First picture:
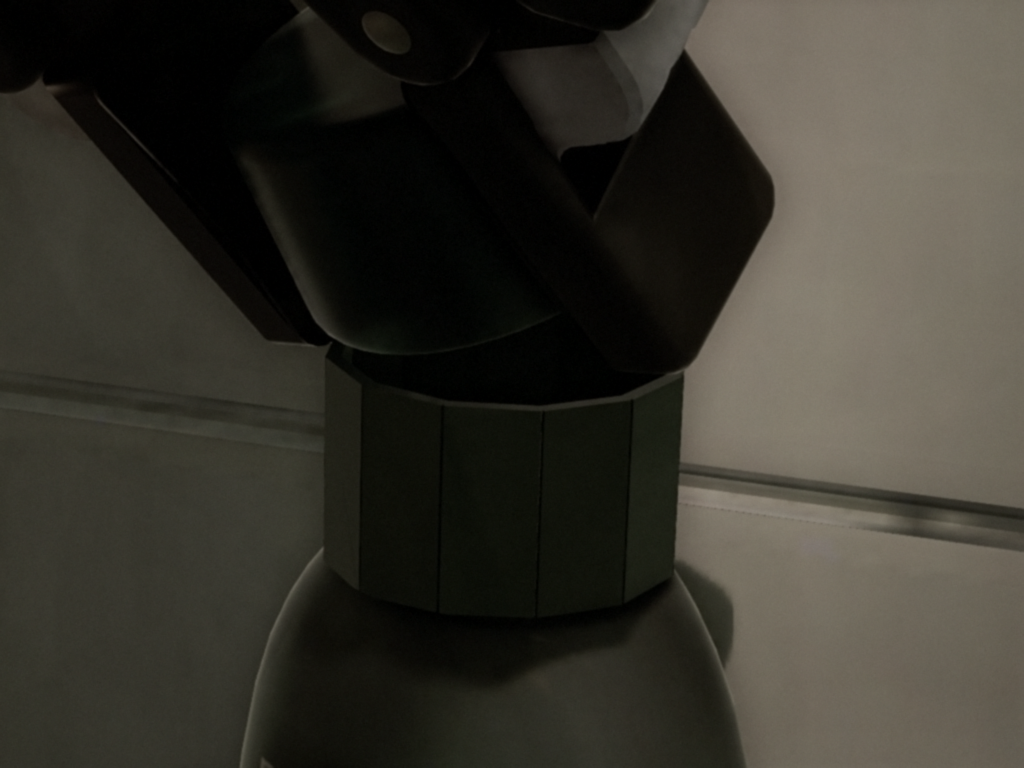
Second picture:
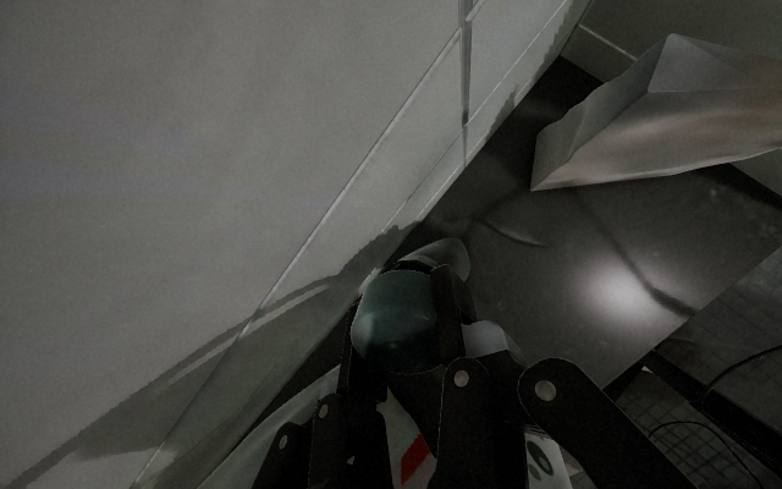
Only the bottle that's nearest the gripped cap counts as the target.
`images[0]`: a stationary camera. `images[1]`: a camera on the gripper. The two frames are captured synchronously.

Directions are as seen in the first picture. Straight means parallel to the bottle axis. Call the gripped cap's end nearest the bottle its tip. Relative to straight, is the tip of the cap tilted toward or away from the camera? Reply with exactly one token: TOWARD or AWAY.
AWAY
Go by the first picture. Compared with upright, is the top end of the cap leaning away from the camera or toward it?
toward
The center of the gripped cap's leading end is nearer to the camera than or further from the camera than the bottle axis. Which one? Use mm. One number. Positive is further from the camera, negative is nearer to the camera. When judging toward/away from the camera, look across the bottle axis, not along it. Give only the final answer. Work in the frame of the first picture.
0.1
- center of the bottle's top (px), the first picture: (507, 350)
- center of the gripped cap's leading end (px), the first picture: (506, 246)
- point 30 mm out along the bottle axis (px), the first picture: (514, 23)
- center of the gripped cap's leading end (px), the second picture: (405, 301)
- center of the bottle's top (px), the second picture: (410, 294)
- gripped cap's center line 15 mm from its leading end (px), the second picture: (400, 328)
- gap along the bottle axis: 9.7 mm
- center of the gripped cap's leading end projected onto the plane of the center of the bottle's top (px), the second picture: (409, 295)
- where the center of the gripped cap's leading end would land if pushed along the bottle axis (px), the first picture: (503, 350)
